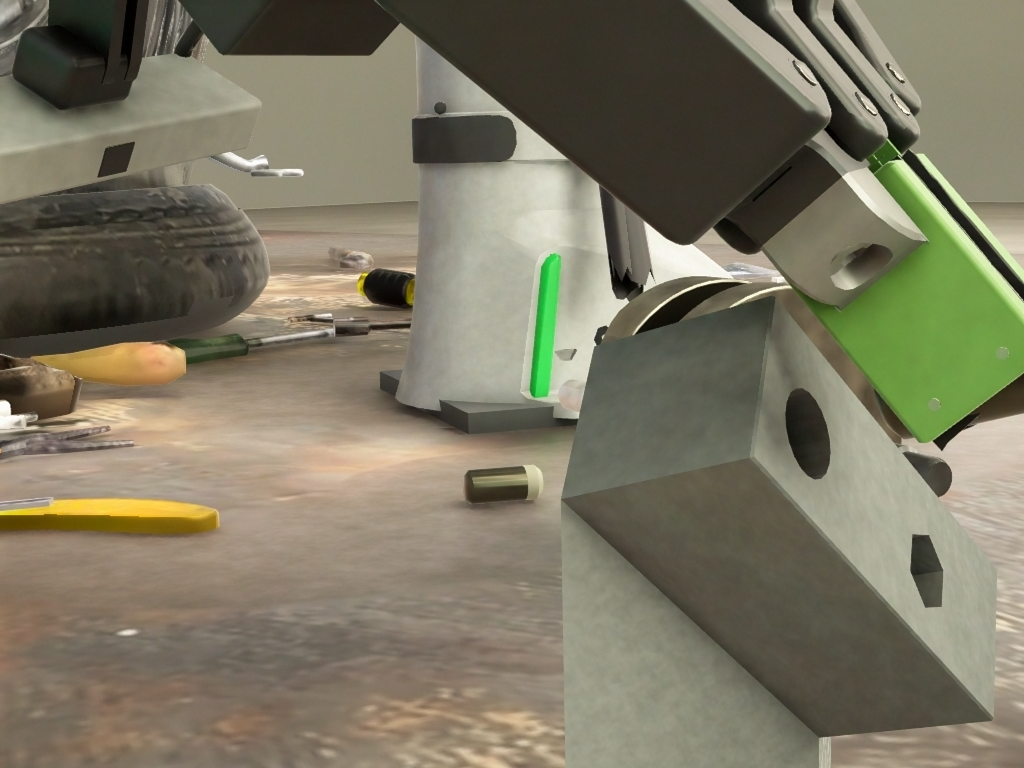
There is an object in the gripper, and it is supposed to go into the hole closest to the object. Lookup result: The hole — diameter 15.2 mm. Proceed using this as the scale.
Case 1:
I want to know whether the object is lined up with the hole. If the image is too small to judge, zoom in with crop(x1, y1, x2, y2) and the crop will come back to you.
crop(680, 270, 990, 580)
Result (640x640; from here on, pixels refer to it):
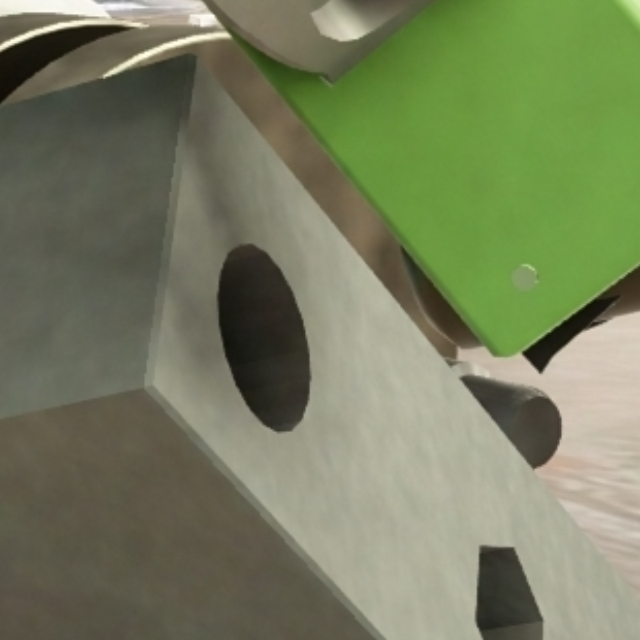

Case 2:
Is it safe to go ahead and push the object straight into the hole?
Not yet. Tilt the object's back end 8° closer to the camera, pivoting on its leading end. Move the object 2.9 mm down in the image and 9.4 mm farther from the camera. Then slide it straight in.

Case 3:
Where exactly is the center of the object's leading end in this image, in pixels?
(421, 263)

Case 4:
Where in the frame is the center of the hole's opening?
(265, 337)

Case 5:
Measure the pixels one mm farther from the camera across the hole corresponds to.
5.5

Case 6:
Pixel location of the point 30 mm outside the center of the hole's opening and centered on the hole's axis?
(628, 255)

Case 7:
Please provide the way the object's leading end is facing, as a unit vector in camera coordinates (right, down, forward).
[-0.86, 0.23, 0.45]

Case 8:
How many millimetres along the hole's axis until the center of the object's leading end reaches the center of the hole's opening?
18.1 mm

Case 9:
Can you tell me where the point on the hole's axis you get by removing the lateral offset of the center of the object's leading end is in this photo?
(478, 289)

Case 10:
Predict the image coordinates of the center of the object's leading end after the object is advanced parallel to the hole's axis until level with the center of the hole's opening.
(204, 313)

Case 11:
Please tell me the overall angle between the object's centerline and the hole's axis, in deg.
8
